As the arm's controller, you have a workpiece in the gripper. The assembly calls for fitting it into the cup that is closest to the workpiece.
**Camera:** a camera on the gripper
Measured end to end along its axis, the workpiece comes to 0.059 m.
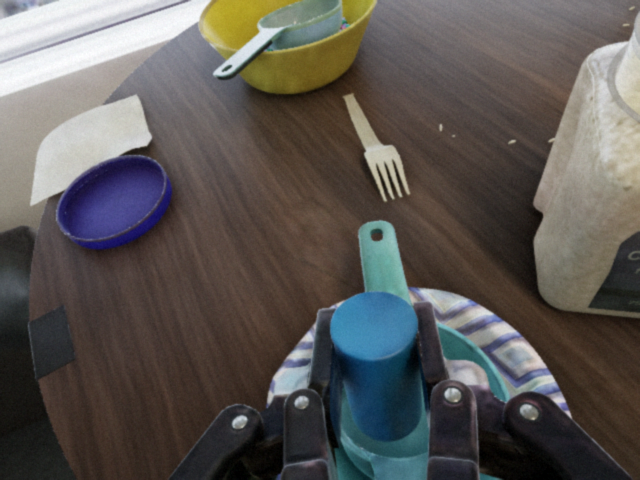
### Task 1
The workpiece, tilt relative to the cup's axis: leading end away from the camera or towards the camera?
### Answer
towards

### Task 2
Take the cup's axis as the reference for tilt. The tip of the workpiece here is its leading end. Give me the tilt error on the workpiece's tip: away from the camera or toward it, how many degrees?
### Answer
Toward the camera, 12°

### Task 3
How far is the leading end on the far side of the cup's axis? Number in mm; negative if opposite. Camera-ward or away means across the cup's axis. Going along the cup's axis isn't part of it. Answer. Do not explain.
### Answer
-2.2

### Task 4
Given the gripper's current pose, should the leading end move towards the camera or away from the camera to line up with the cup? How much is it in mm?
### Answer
away, 2.2 mm

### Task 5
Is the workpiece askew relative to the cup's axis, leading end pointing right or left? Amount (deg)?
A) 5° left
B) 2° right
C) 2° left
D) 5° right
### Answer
B

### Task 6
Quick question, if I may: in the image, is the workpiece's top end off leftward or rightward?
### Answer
It is off 2° leftward.

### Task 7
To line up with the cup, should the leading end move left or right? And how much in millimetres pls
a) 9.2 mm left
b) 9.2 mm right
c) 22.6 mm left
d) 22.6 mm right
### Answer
b
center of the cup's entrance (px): [407, 407]
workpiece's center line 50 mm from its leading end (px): [376, 338]
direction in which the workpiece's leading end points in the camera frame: [0.17, 0.75, 0.64]
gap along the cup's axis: 7.3 mm
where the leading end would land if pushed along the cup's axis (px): [386, 412]
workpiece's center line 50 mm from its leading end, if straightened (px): [381, 365]
